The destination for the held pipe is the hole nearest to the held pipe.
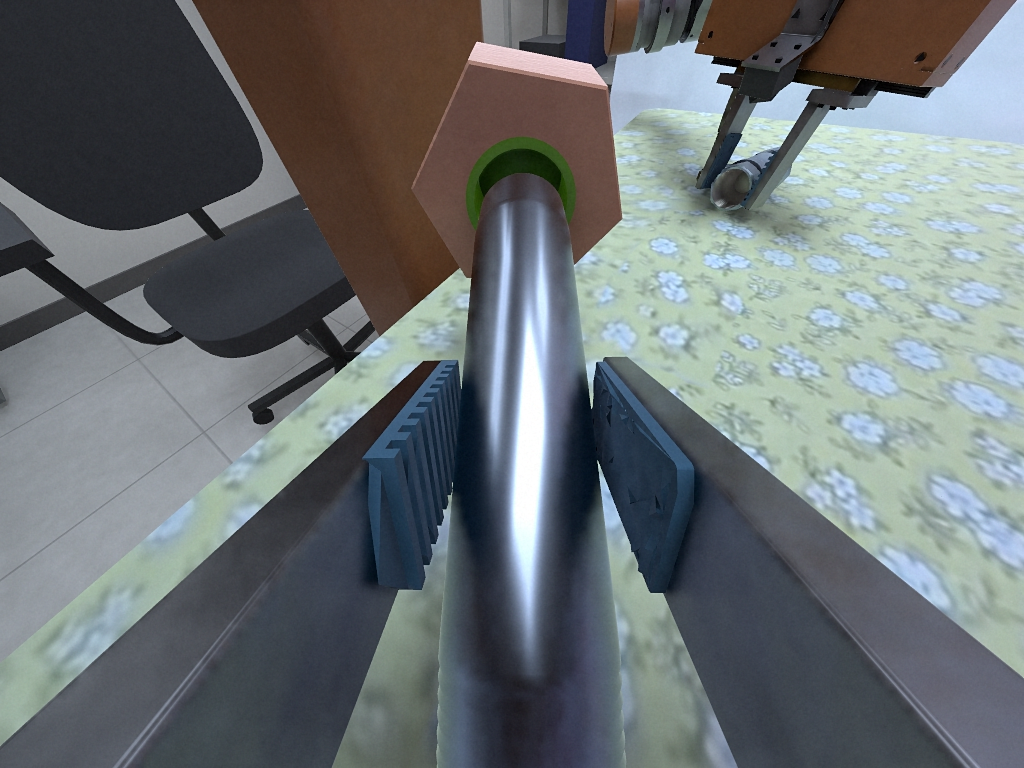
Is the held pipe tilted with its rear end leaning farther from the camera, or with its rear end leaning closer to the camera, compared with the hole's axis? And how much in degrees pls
Farther, 9 deg
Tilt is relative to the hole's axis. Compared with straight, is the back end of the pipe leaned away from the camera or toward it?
Away from the camera
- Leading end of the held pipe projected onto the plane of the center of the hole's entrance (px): x=521, y=199
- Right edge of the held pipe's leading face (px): x=562, y=211
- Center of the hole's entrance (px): x=520, y=204
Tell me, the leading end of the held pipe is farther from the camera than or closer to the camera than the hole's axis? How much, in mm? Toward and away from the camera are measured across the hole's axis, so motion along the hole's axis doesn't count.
Closer, 2 mm
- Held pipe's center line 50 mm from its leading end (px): x=523, y=324
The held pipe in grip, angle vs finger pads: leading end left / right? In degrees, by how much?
0 deg
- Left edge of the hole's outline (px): x=474, y=207
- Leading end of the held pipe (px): x=521, y=213
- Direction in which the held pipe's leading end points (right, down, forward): [0.00, -0.90, 0.44]
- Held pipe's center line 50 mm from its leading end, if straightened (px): x=524, y=304
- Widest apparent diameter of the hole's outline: 101 px
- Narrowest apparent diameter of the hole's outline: 93 px
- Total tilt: 9 deg
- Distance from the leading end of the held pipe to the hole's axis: 2 mm
